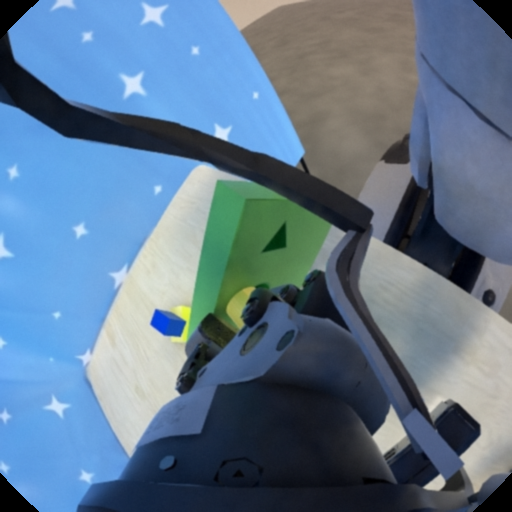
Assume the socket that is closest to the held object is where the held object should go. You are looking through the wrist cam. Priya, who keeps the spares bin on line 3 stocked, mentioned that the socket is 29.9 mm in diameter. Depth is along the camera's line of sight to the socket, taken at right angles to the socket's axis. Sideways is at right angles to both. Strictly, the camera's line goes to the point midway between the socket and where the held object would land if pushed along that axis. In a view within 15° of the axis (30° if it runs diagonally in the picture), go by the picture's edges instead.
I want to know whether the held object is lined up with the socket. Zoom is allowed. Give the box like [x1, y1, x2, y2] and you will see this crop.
[180, 250, 300, 370]
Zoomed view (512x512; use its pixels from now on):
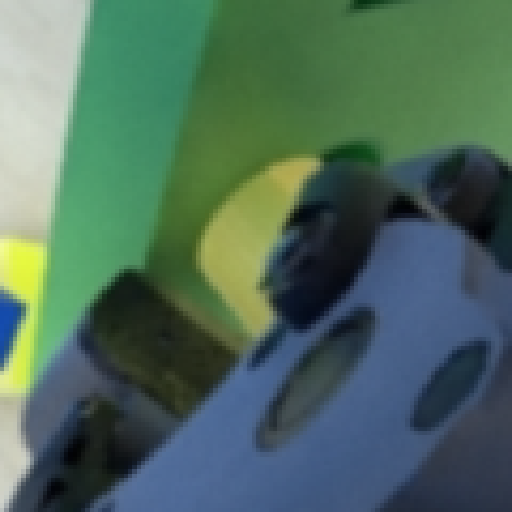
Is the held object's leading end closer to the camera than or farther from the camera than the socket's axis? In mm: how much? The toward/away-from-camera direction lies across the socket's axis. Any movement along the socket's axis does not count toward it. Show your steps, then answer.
Leading end at [265, 221], socket at [319, 205]
Gap along the axis ≈ 0.7 mm
Pushed straight in, it lands at [263, 218]
Its miss has a component of 28.7 px closer to the camera
Scale that way ≈ 2.46 px/mm
Offset = 28.7 / 2.46 = 11.7 mm
=> 11.7 mm closer
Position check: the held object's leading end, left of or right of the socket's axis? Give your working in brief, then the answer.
Leading end at [265, 221], socket at [319, 205]
Gap along the axis ≈ 0.7 mm
Pushed straight in, it lands at [263, 218]
Its miss has a component of 49.6 px left
Scale that way ≈ 5.55 px/mm
Offset = 49.6 / 5.55 = 8.9 mm
=> Left
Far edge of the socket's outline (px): [340, 230]
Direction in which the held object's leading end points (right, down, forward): [-0.62, -0.55, 0.56]
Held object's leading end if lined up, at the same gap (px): [321, 208]
